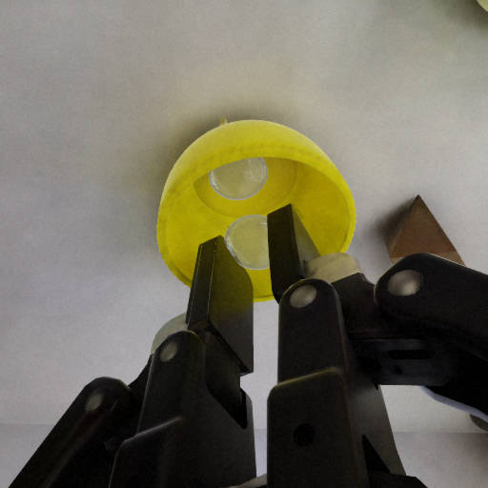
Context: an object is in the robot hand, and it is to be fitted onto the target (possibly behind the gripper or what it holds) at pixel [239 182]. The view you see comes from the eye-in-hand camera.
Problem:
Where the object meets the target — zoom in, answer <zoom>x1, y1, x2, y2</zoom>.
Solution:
<zoom>180, 140, 340, 300</zoom>
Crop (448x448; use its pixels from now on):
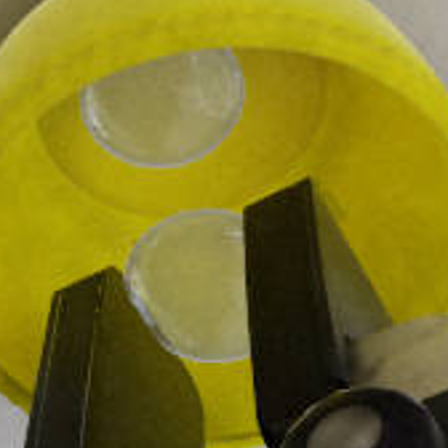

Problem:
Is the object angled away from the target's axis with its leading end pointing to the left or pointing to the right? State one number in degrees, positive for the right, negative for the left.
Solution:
+3

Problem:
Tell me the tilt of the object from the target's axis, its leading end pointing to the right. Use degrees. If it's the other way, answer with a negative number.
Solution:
+3

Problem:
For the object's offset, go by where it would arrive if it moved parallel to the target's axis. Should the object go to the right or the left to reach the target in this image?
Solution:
The left

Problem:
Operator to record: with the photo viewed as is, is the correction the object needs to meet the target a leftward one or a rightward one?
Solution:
Leftward

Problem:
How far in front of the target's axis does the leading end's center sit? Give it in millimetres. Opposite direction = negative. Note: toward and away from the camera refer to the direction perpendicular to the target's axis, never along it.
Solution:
-8

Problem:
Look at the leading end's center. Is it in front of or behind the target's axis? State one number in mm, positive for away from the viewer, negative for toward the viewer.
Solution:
+8

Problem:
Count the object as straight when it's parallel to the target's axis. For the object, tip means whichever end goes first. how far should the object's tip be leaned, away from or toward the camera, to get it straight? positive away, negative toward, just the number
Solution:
-3°

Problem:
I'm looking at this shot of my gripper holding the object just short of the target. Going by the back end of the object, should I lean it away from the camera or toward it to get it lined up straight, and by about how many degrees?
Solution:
Away from the camera, 3°
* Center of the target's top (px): (166, 118)
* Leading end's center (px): (209, 273)
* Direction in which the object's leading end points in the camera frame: [-0.05, -0.63, 0.78]
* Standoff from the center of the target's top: 19 mm
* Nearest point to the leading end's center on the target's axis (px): (184, 217)
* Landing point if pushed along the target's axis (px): (189, 173)
